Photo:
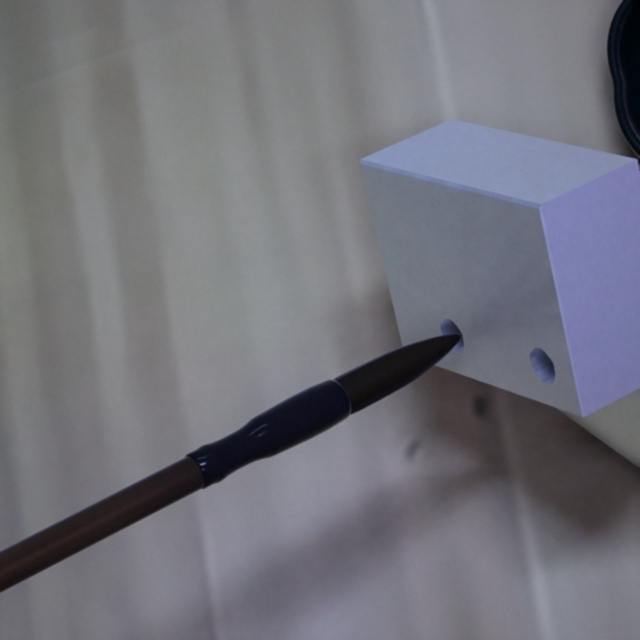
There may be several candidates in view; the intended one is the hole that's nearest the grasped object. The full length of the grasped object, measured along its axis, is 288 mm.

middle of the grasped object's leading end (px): [462, 335]
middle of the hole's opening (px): [452, 335]
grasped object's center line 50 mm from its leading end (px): [284, 426]
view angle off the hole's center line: 60.3 degrees
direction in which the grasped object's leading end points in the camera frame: [0.79, -0.39, 0.46]
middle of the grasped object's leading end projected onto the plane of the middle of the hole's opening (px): [466, 332]
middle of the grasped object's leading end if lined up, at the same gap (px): [447, 338]

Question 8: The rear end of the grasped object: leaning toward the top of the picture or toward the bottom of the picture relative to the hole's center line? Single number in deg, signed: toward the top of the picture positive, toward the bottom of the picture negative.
-0.8

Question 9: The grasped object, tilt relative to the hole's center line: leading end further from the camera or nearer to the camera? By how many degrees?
further, 0.5 degrees

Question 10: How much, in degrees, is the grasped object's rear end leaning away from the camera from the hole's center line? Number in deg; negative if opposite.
-0.5

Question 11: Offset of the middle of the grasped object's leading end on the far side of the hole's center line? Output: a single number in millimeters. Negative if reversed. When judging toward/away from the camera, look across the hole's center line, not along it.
-6.6
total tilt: 1.0 degrees
